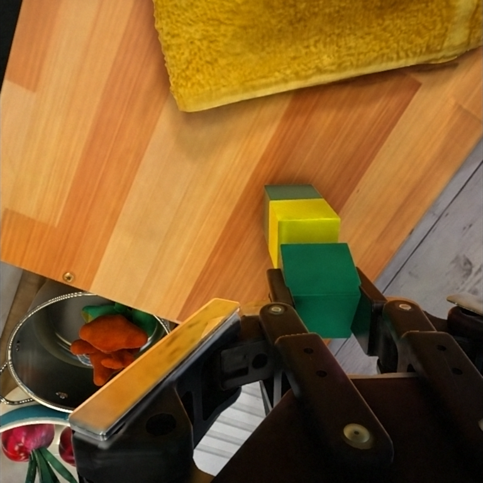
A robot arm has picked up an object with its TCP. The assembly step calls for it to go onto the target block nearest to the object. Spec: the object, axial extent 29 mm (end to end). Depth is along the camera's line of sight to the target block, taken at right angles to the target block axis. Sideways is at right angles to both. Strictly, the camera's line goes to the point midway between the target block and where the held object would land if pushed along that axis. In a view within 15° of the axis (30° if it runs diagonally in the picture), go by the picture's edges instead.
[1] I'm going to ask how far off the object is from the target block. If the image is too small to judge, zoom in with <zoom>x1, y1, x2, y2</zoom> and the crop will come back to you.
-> <zoom>210, 190, 360, 340</zoom>
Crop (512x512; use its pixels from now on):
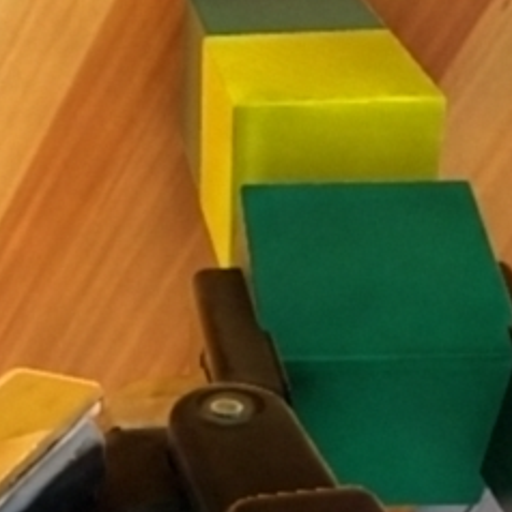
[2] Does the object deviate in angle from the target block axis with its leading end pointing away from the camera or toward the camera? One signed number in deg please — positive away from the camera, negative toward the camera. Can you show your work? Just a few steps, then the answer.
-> Leading end at [341, 259]
20 mm back along its center line: [367, 377]
If it were straight, that would be at [381, 340]
The difference has a component of 32.1 px away from the camera
At about 6.8 px/mm, that's 32.1 / 6.8 = 4.7 mm
Its rear end leans asin(4.7 / 20) = 14° that way, so its leading end points toward the camera
Answer: -14
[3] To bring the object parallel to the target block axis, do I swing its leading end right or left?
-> left
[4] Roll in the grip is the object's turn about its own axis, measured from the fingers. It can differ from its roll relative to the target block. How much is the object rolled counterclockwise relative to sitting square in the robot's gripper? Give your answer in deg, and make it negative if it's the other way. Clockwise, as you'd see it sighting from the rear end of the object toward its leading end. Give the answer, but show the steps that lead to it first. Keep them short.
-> Across its leading end, its midline runs from [232, 261] to [451, 257]
Square in the fingers, that would run from [232, 261] to [451, 258]
So it's rolled about 0°
Answer: 0
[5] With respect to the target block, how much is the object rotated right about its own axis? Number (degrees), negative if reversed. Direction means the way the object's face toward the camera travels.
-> 0
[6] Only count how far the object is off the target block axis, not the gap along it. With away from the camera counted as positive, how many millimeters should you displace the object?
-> -2.9 mm
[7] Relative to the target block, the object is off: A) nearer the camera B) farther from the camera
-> B
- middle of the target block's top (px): [335, 199]
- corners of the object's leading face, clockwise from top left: [239, 181], [470, 177], [433, 329], [226, 333]
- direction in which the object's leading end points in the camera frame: [-0.02, -0.67, 0.74]
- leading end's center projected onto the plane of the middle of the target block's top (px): [324, 224]
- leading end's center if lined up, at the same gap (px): [353, 233]
